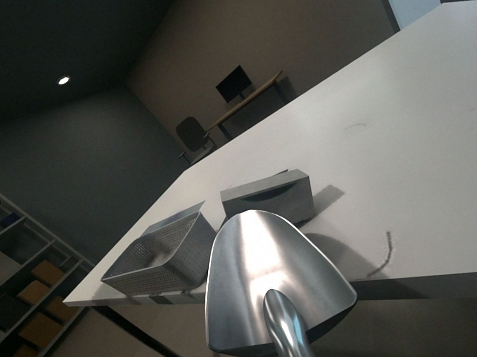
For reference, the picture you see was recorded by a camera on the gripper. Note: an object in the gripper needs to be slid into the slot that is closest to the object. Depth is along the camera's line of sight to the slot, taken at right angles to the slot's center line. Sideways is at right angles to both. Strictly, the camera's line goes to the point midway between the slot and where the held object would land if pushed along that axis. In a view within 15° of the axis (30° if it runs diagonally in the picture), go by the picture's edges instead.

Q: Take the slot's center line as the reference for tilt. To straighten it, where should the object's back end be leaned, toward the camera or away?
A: It should be leaned toward the camera.
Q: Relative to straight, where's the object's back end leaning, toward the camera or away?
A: It's leaning away from the camera.
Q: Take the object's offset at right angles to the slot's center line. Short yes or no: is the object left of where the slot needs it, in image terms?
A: Yes
